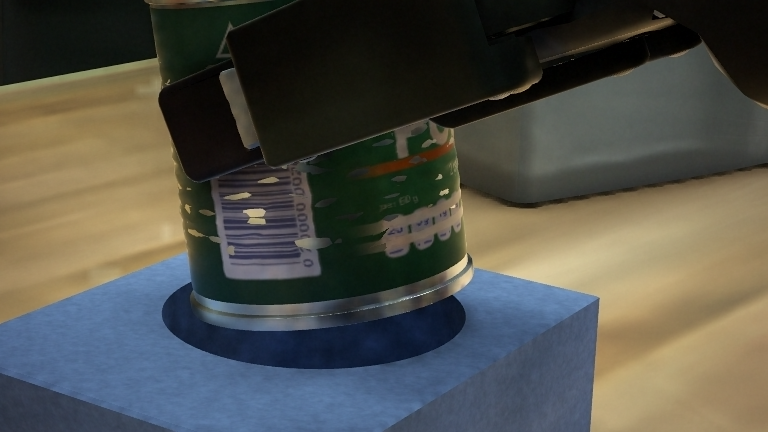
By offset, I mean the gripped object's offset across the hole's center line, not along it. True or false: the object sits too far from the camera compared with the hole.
False

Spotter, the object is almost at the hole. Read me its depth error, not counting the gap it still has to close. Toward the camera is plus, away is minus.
+2 mm

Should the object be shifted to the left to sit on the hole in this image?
Yes

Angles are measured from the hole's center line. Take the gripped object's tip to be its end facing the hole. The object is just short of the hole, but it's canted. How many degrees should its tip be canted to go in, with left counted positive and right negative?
+8°

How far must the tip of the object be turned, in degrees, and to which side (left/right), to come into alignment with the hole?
8 degrees, left

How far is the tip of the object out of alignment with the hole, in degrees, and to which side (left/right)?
8 degrees, right

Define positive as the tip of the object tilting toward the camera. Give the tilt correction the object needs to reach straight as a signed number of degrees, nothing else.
-5
